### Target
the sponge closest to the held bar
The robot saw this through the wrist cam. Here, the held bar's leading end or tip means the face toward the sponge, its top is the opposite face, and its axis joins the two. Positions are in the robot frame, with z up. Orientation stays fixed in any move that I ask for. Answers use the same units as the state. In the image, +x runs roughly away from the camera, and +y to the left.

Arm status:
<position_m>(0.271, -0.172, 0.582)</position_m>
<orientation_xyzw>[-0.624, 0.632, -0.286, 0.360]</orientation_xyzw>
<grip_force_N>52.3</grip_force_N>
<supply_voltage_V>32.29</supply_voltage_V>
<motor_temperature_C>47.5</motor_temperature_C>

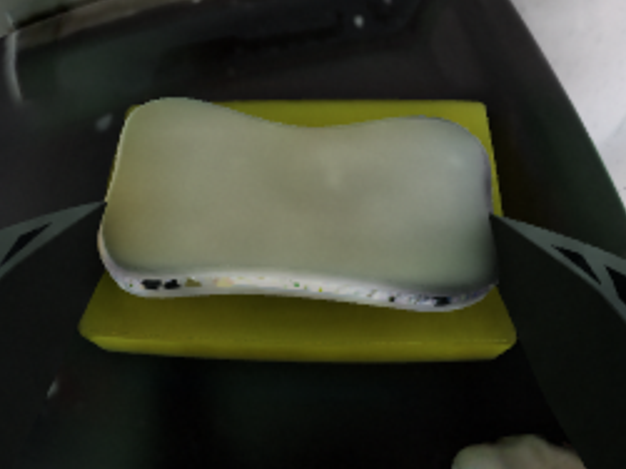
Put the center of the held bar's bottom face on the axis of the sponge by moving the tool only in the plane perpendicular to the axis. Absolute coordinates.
(0.277, -0.168, 0.582)
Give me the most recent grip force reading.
52.3 N
